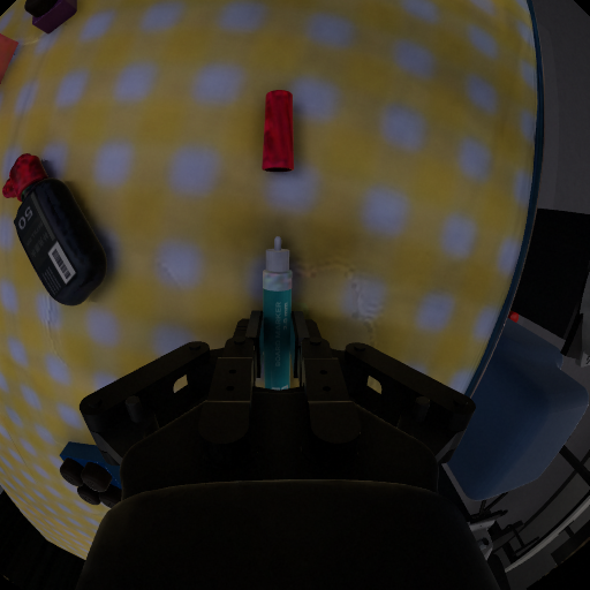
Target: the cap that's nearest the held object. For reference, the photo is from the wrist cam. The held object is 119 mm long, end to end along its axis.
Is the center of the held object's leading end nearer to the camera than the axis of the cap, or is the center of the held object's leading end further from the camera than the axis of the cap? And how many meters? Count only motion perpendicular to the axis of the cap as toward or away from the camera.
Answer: Can't tell exactly from this view: probably between 0.0110 m nearer and 0.0060 m further. I'd look again from closer, or from another side.
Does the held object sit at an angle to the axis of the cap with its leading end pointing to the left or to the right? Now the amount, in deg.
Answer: 1.1° right
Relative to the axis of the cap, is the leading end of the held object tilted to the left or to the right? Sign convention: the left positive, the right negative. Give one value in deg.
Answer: -1.1
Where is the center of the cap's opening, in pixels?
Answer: (277,169)
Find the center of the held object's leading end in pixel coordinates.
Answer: (277,236)
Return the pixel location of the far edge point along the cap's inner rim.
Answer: (277,171)
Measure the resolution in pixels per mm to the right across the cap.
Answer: 2.0
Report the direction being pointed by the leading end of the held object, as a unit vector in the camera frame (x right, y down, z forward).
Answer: [0.02, -0.95, -0.30]
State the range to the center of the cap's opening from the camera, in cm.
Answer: 14.7 cm
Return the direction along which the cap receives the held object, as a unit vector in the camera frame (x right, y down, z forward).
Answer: [0.00, -0.96, -0.30]
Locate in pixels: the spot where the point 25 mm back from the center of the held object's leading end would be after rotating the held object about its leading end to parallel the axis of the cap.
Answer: (278,283)
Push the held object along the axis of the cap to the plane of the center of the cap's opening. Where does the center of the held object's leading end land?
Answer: (277,169)
